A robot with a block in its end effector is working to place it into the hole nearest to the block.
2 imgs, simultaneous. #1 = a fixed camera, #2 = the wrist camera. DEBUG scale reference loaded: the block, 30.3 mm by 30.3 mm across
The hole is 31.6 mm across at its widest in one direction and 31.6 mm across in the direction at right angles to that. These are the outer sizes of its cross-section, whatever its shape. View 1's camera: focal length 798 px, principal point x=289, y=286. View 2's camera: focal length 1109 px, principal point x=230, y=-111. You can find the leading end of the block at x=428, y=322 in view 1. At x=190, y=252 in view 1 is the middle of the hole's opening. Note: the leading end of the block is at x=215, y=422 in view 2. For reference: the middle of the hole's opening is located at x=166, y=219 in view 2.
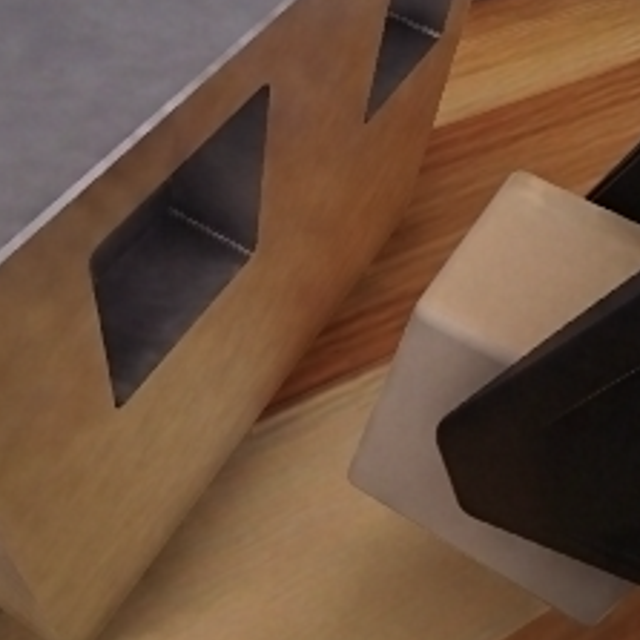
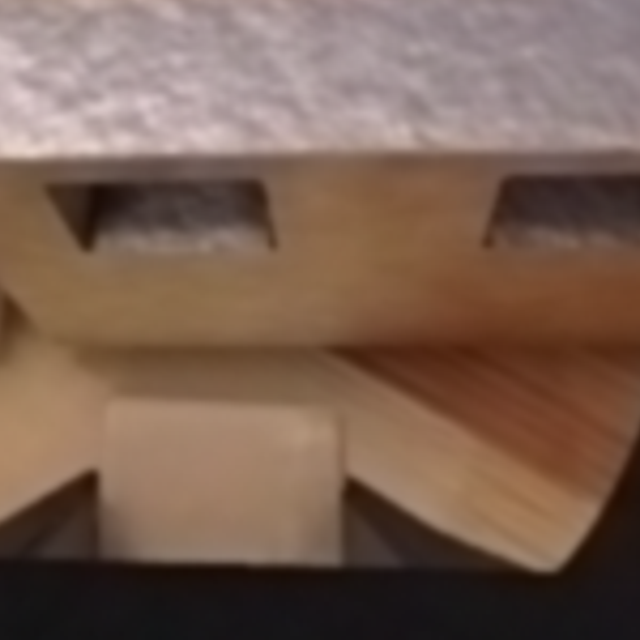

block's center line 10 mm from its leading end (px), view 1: x=507, y=364
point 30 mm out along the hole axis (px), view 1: x=415, y=378
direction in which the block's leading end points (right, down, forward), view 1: [-0.85, -0.46, 0.26]
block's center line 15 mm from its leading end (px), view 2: x=212, y=550
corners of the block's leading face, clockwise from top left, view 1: x=517, y=161, x=437, y=336, x=339, y=484, x=414, y=300

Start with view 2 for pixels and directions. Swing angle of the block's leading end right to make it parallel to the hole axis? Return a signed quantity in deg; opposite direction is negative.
0

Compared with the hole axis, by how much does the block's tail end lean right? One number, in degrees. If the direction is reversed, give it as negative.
0
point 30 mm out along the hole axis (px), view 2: x=155, y=439
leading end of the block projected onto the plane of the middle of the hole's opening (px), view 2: x=219, y=219

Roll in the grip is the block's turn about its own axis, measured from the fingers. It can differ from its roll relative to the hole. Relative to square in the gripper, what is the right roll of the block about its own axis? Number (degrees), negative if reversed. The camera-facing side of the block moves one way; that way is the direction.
6
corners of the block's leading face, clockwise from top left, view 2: x=106, y=393, x=347, y=405, x=306, y=446, x=101, y=437
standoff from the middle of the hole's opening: 27.9 mm

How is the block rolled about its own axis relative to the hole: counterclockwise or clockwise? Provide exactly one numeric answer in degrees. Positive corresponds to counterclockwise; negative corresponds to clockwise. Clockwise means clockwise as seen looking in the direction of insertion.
-12
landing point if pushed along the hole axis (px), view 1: x=228, y=215

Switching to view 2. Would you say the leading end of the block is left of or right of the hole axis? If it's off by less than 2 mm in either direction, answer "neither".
right

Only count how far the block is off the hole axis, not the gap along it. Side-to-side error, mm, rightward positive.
8.0 mm

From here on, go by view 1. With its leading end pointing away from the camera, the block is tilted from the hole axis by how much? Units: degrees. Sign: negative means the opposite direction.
1

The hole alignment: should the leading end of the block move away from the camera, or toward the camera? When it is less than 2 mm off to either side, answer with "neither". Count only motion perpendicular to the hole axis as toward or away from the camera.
toward

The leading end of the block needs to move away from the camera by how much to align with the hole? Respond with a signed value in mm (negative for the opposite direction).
-5.1
